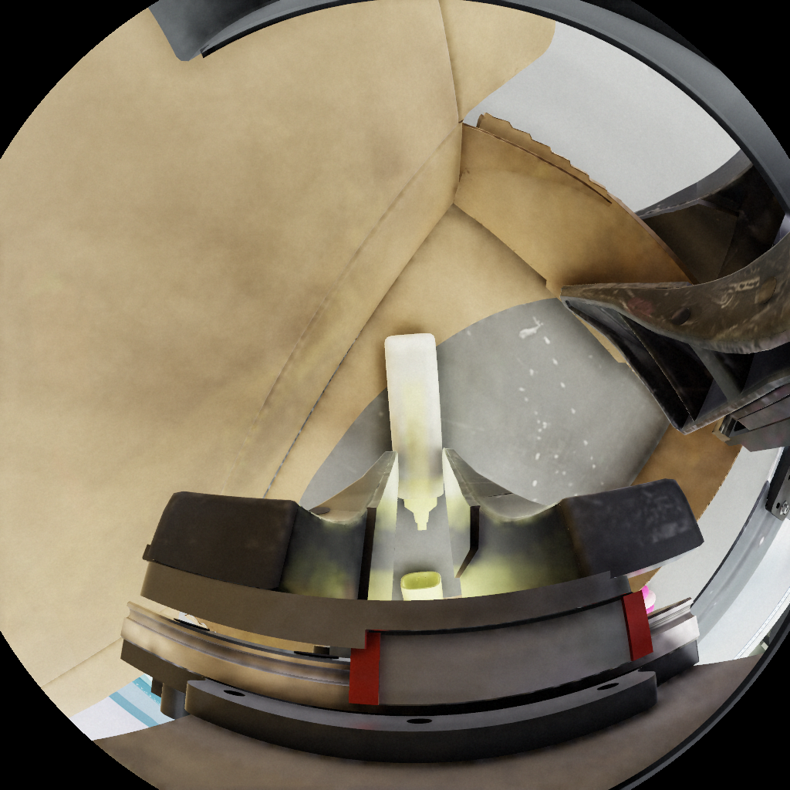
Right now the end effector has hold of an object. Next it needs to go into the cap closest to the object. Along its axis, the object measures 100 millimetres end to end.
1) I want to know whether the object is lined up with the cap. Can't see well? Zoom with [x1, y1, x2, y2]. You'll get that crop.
[370, 470, 510, 610]
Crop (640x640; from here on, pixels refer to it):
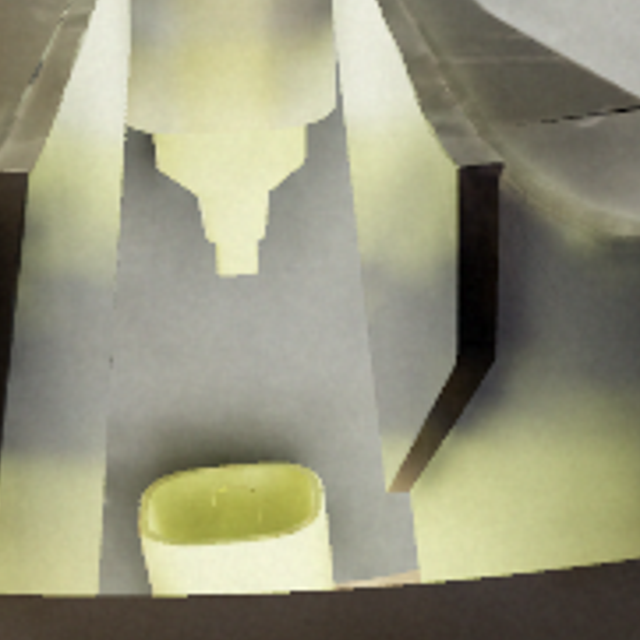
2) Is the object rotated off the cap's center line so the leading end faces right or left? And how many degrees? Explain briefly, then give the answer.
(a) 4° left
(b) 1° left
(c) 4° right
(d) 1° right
Leading end at (237, 271)
30 mm back along its center line: (224, 43)
If it were straight, that would be at (202, 44)
The difference has a component of 21.8 px right
At about 9.29 px/mm, that's 21.8 / 9.29 = 2.3 mm
Its back end leans asin(2.3 / 30) = 4° that way, so its leading end points left
Final answer: a
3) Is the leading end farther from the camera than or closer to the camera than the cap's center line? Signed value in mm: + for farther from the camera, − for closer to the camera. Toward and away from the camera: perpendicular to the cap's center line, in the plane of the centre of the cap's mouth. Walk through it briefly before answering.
Leading end at (237, 271), cap at (230, 503)
Gap along the axis ≈ 36.9 mm
Pushed straight in, it lands at (271, 498)
Its miss has a component of 1.7 px closer to the camera
Scale that way ≈ 4.96 px/mm
Offset = 1.7 / 4.96 = 0.3 mm
Final answer: -0.3
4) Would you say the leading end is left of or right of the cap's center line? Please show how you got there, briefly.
Leading end at (237, 271), cap at (230, 503)
Gap along the axis ≈ 36.9 mm
Pushed straight in, it lands at (271, 498)
Its miss has a component of 41.8 px right
Scale that way ≈ 7.88 px/mm
Offset = 41.8 / 7.88 = 5.3 mm
Final answer: Right
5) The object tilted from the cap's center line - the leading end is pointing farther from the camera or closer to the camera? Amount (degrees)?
Farther, 1°
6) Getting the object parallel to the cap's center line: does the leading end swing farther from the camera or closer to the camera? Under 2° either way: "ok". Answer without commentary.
ok
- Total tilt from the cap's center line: 5°
